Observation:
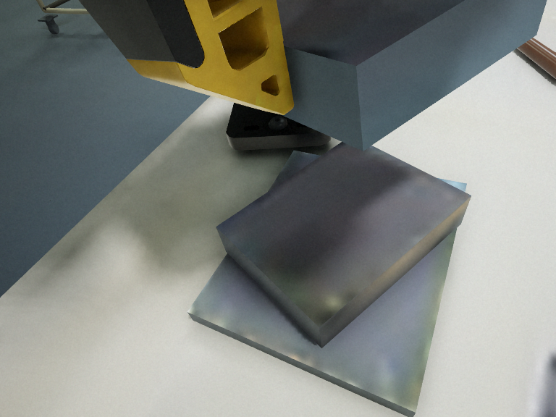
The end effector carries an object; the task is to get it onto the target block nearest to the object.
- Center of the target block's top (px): (340, 211)
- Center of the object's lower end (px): (357, 62)
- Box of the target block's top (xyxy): [215, 133, 471, 334]
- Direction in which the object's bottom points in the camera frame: [0.23, 0.62, 0.75]
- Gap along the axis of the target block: 65.3 mm
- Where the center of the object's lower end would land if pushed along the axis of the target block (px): (353, 199)
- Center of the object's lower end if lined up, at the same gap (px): (340, 75)

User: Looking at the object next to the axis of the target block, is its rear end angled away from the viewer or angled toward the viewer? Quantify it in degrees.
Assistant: 3 degrees toward

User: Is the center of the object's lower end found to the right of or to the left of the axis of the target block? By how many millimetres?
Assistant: 5.4 mm right

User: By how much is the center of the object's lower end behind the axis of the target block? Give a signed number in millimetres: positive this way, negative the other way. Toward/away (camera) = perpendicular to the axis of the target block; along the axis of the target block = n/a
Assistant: 7.5

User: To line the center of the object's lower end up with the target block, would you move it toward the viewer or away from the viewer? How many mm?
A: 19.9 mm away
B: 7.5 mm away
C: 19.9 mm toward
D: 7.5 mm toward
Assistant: D
